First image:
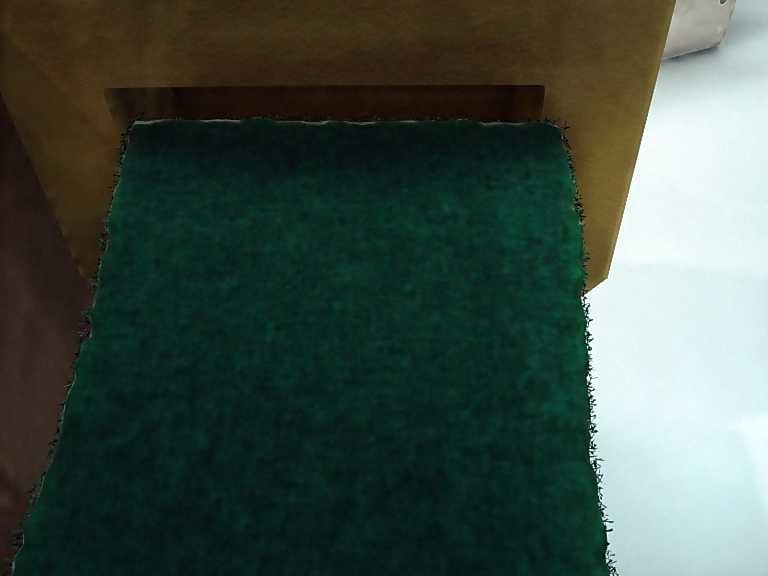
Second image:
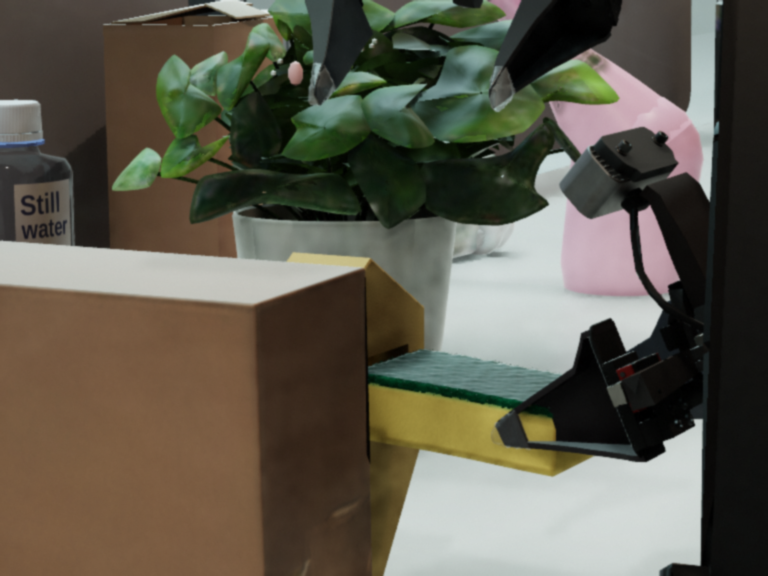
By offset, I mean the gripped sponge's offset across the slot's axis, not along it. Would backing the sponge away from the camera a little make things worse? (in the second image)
Yes

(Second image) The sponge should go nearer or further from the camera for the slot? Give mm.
Nearer, 3.8 mm.

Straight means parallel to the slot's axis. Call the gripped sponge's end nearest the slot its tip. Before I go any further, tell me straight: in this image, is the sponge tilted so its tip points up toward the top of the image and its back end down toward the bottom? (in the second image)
Yes

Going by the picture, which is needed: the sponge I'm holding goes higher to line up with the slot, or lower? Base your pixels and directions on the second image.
lower

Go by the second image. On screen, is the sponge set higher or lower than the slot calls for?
higher

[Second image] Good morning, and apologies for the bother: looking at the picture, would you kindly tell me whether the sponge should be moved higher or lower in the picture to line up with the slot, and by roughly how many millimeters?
Lower, by 0.9 mm
